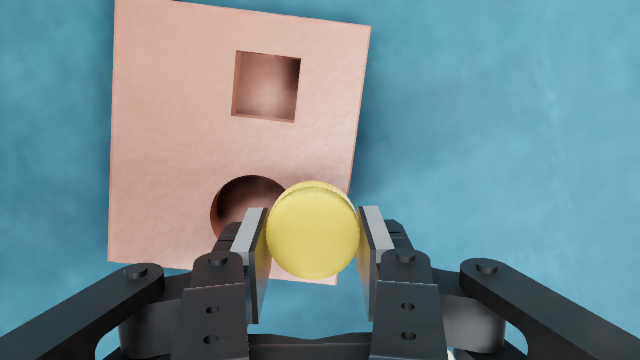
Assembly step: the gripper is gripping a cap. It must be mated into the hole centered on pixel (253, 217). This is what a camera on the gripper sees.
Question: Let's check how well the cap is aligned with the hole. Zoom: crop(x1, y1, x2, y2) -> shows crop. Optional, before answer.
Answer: crop(110, 20, 440, 350)
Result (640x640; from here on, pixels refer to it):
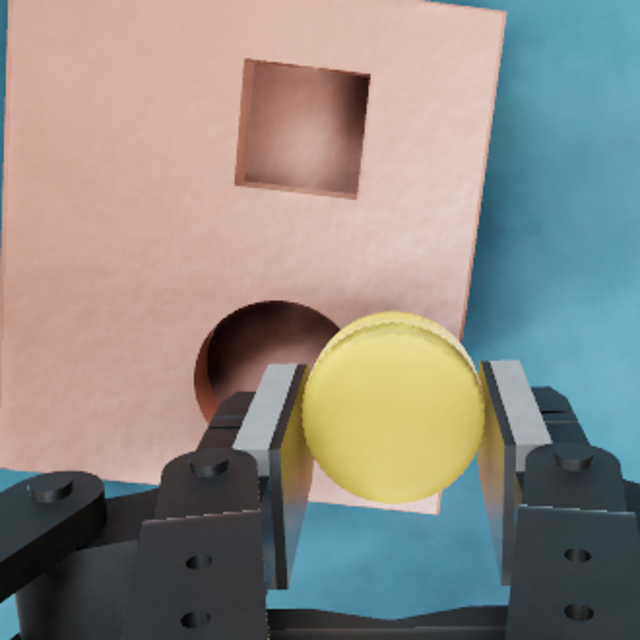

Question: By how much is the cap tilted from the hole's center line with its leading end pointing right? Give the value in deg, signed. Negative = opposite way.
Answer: 2

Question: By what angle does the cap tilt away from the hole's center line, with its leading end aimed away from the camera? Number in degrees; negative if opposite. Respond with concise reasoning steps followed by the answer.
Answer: Leading end at x=394, y=394
20 mm back along its center line: x=393, y=415
If it were straight, that would be at x=394, y=431
The difference has a component of 15.2 px toward the camera
At about 5.96 px/mm, that's 15.2 / 5.96 = 2.6 mm
Its tail end leans asin(2.6 / 20) = 7° that way, so its leading end points away from the camera
So: 7
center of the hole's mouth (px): x=277, y=382
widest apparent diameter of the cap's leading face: 168 px
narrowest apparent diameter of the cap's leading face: 165 px
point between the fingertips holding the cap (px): x=394, y=428
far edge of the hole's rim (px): x=262, y=459
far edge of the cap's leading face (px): x=375, y=475
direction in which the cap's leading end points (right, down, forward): [-0.01, -0.07, 1.00]
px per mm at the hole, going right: 5.3
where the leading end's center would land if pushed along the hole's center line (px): x=394, y=383
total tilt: 8°
